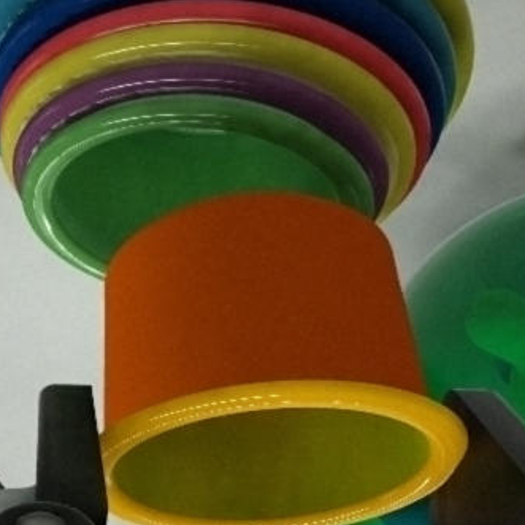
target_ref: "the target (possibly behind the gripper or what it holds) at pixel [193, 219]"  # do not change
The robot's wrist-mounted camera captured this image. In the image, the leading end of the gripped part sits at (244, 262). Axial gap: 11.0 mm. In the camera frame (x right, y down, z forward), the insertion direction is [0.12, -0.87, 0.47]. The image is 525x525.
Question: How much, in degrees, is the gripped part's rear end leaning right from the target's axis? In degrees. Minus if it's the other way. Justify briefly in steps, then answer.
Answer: Leading end at (244, 262)
30 mm back along its center line: (267, 450)
If it were straight, that would be at (235, 450)
The difference has a component of 31.1 px right
At about 7.45 px/mm, that's 31.1 / 7.45 = 4.2 mm
Its rear end leans asin(4.2 / 30) = 8° that way, so its leading end points left
Answer: 8

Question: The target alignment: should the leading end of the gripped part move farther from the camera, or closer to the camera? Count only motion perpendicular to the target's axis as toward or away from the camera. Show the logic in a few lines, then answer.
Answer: Leading end at (244, 262), target at (193, 219)
Gap along the axis ≈ 11.0 mm
Pushed straight in, it lands at (247, 200)
Its miss has a component of 21.7 px closer to the camera
Scale that way ≈ 3.56 px/mm
Offset = 21.7 / 3.56 = 6.1 mm
Answer: farther

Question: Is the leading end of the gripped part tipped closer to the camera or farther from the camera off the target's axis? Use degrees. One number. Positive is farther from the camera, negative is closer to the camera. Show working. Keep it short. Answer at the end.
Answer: If it were straight, the gripped part would be seen about 59° from end-on
It's seen about 59° from end-on
Its rear end leans 59 - 59 = 0°
Answer: 0

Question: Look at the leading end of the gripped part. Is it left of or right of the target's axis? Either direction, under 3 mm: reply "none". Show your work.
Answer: Leading end at (244, 262), target at (193, 219)
Gap along the axis ≈ 11.0 mm
Pushed straight in, it lands at (247, 200)
Its miss has a component of 53.3 px right
Scale that way ≈ 6.51 px/mm
Offset = 53.3 / 6.51 = 8.2 mm
Answer: right

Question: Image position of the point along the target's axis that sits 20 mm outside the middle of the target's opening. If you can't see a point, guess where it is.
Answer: (185, 331)

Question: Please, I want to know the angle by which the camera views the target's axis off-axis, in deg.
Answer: 57°

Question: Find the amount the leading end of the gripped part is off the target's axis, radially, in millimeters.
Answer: 10.2 mm
